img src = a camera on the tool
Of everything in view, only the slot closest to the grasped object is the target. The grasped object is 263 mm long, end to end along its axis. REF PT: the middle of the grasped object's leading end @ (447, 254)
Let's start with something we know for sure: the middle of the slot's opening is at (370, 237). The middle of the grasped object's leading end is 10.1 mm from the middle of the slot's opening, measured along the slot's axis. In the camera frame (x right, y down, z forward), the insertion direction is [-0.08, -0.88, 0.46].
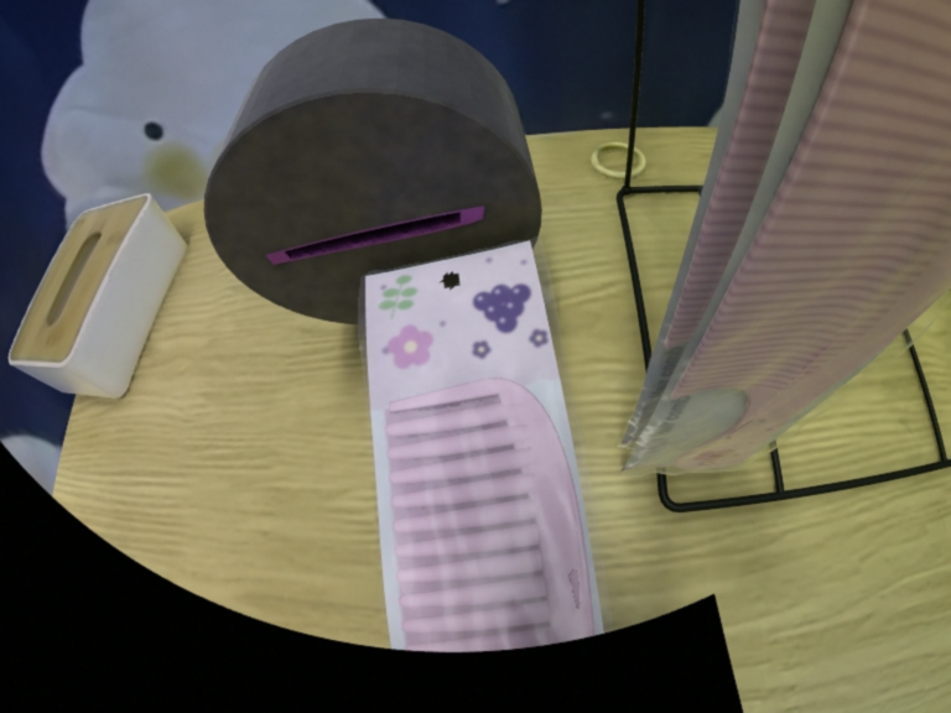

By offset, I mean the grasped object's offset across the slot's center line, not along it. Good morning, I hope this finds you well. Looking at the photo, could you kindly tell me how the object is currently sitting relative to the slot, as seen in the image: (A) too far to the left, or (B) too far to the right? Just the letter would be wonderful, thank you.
B

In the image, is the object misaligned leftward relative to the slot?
No

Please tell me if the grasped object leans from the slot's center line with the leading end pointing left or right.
left

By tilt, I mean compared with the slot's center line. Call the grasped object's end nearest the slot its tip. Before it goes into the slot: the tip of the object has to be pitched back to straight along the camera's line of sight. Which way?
Away from the lens

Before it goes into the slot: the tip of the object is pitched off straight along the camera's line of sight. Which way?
Toward the lens
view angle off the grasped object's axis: 53.3 degrees
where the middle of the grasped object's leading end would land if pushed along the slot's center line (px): (446, 232)
